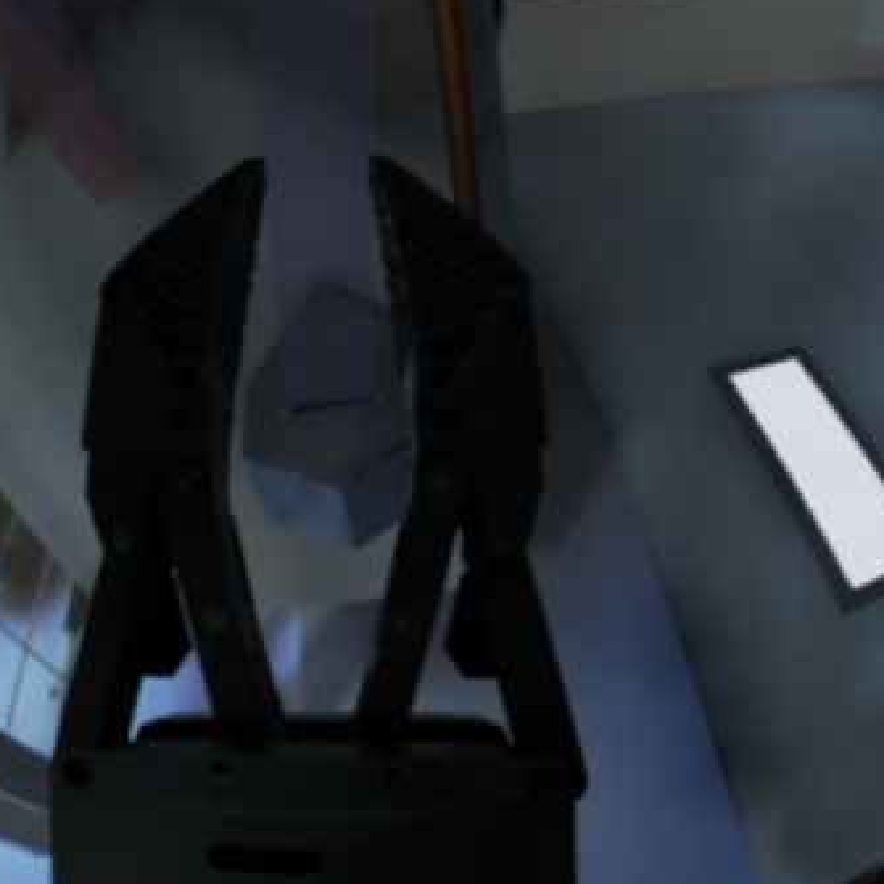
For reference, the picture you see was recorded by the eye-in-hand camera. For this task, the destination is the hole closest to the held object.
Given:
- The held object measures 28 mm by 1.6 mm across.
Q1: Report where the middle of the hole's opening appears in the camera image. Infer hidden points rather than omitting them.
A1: (331, 404)
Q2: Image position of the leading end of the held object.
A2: (328, 399)
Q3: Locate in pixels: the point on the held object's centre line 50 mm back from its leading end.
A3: (323, 283)
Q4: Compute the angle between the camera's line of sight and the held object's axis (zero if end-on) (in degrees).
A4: 41.5 degrees
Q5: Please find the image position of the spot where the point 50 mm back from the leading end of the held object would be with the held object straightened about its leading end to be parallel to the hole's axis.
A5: (299, 277)
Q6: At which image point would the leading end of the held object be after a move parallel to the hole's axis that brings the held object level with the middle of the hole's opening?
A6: (330, 405)
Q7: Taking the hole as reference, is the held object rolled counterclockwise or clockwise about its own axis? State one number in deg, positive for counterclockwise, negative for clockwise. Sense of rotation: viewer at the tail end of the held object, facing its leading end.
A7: -1.4
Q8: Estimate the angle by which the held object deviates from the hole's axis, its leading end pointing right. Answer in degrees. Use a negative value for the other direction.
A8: -7.3
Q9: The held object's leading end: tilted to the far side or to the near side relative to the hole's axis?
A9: far side
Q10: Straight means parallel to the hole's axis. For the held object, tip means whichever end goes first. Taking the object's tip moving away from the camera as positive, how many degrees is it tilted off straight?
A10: 5.5°
